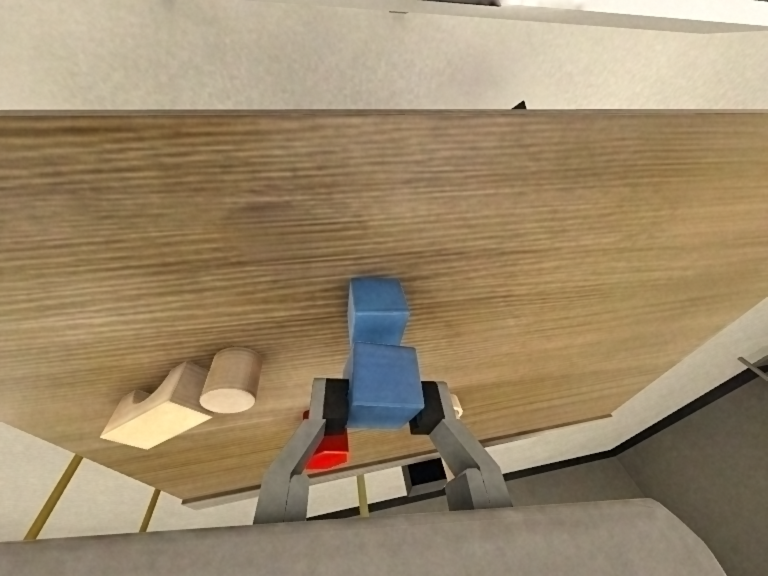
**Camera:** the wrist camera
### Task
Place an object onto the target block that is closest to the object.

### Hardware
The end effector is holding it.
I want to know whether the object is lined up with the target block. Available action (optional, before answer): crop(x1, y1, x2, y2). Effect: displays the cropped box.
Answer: crop(280, 290, 450, 460)
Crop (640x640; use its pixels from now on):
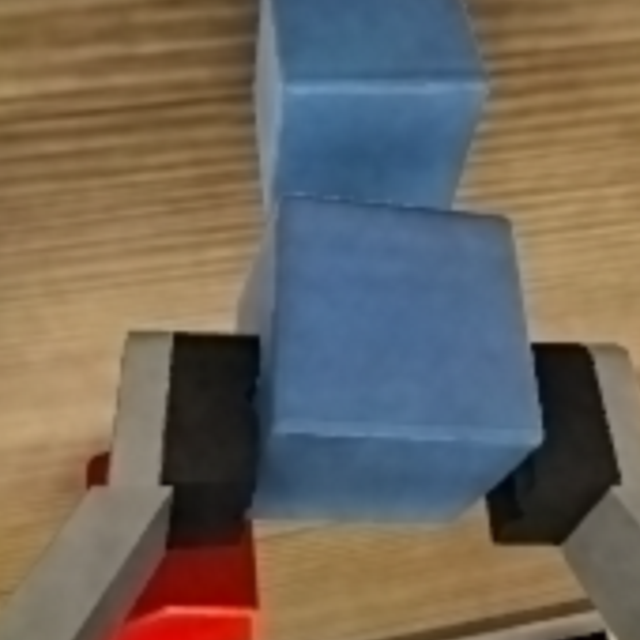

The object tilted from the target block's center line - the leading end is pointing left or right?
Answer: right

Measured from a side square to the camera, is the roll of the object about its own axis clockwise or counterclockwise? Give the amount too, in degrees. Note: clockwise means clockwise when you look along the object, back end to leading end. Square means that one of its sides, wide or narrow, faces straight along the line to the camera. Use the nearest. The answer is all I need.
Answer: clockwise, 18°

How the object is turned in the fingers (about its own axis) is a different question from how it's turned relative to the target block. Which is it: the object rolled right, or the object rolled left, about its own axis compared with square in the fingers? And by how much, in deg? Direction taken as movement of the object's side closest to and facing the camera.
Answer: right, 5°

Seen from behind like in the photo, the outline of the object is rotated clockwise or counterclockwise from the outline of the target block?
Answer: clockwise

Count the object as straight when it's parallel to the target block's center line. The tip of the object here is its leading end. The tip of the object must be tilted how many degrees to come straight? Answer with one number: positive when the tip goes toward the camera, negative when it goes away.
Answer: -4°

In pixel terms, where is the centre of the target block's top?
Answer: [375, 160]

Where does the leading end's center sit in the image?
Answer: [368, 256]

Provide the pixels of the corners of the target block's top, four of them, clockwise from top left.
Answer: [283, 89], [494, 84], [451, 219], [265, 229]

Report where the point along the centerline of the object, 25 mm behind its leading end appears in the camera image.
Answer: [379, 458]

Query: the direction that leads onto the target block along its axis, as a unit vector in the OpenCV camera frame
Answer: [-0.18, -0.65, 0.74]

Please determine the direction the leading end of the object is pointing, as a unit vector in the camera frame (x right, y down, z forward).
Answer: [-0.06, -0.72, 0.69]

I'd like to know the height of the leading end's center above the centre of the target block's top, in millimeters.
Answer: 15.2 mm

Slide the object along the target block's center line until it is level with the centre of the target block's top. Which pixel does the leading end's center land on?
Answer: [351, 165]
